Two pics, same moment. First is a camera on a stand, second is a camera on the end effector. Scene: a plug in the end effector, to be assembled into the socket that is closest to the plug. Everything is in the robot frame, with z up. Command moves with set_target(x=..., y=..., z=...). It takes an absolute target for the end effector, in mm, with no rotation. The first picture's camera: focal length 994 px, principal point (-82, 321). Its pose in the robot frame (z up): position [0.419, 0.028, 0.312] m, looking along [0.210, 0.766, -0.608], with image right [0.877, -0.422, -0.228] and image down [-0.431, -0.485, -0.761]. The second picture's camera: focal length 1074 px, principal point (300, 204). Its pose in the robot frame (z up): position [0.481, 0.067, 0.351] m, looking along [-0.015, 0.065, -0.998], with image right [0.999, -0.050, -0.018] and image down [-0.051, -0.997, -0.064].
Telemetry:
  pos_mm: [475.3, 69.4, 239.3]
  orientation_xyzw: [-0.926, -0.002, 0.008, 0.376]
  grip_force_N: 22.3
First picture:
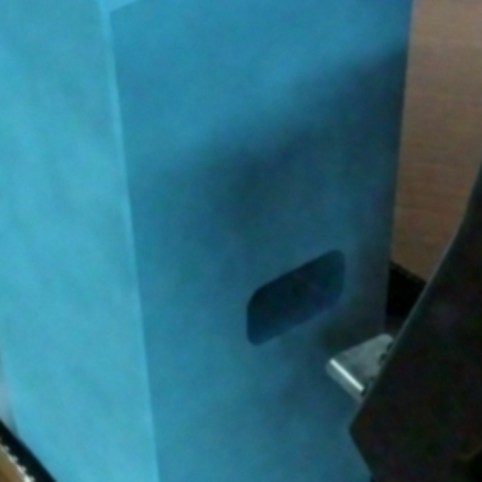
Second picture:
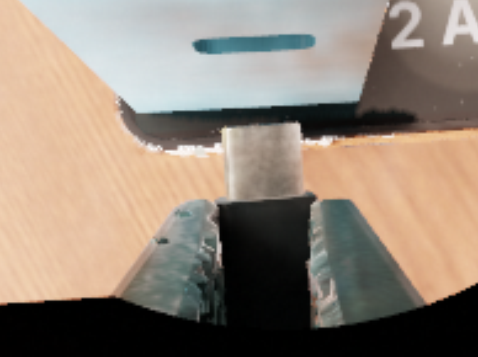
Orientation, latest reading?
[-0.926, -0.002, 0.008, 0.376]

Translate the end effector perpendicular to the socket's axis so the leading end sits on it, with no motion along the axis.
set_target(x=475.2, y=69.4, z=241.3)
